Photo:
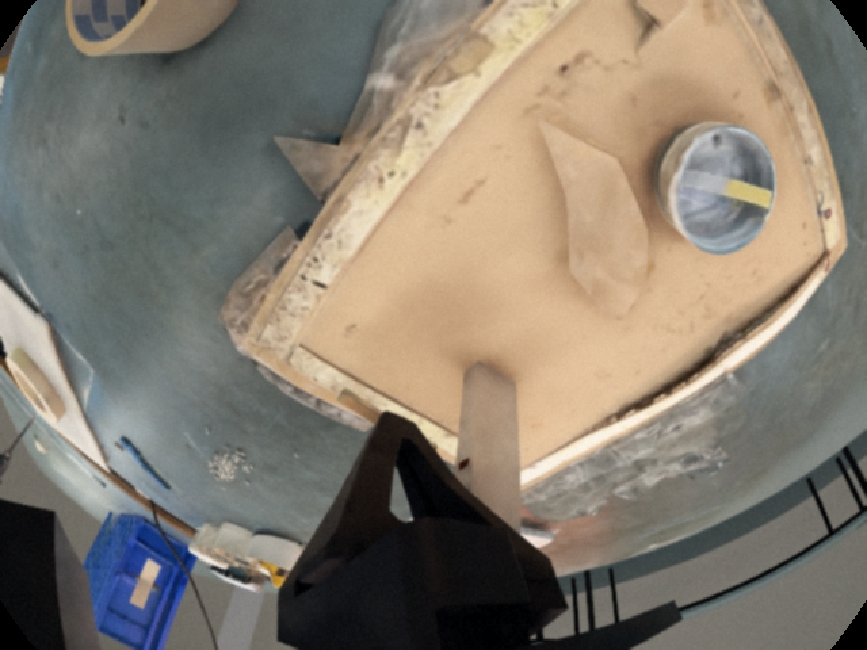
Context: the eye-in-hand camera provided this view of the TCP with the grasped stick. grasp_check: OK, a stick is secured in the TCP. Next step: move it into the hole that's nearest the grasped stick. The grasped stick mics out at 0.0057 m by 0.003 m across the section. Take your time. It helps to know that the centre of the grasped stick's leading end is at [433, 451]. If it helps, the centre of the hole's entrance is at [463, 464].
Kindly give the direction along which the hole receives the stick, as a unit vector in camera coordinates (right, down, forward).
[0.82, 0.51, 0.27]
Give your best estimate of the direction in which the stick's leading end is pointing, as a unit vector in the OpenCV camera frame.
[0.81, 0.57, 0.16]
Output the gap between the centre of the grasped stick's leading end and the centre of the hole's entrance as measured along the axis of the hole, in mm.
16 mm
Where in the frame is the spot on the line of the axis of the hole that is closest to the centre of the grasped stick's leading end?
[433, 450]
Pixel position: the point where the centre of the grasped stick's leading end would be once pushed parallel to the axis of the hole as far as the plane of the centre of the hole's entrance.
[464, 464]
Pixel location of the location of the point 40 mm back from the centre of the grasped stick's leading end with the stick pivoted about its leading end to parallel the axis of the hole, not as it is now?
[345, 406]
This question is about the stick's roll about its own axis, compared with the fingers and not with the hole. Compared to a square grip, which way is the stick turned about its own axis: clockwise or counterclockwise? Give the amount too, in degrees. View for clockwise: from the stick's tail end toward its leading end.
Hard to tell from this view: somewhere between 13° clockwise and 32° counterclockwise. A closer look or another angle would help.
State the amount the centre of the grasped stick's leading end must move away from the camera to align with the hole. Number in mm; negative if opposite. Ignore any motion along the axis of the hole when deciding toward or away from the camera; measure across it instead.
1
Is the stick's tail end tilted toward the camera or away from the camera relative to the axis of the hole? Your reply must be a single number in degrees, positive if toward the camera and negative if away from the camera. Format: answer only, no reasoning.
-5
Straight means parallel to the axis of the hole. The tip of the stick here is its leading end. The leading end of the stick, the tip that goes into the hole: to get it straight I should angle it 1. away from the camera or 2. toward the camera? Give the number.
1
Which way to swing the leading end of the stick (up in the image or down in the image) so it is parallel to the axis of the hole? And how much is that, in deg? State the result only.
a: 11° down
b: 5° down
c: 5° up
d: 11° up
c
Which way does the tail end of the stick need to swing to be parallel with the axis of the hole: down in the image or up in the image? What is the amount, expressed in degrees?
Down, 5°
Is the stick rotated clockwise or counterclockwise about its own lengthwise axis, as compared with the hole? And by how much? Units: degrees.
Hard to tell from this view: somewhere between 18° clockwise and 28° counterclockwise. A closer look or another angle would help.
